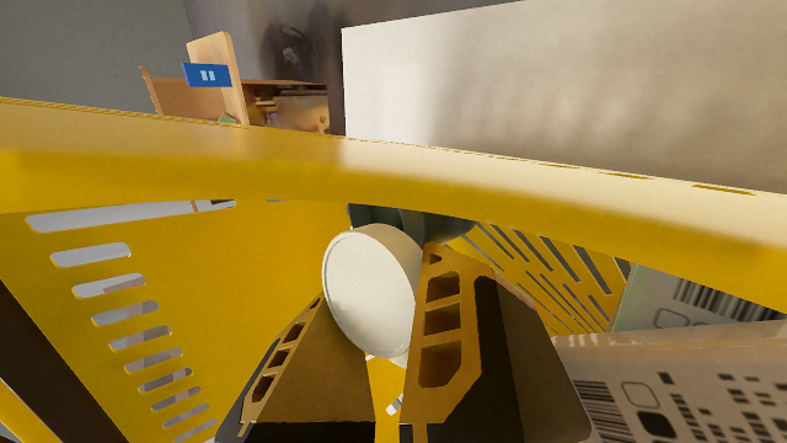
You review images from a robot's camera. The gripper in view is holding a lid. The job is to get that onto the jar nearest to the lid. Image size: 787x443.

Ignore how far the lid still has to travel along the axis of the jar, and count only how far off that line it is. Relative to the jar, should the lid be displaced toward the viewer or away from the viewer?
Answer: Away from the viewer

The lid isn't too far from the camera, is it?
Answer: No, it isn't.

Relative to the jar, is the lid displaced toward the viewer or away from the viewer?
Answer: Toward the viewer

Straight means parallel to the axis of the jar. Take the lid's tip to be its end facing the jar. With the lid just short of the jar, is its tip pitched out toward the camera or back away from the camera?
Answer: Back away from the camera

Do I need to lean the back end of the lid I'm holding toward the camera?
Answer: No.

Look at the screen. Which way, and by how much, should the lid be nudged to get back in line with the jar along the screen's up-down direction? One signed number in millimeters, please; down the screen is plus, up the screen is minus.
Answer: -28 mm
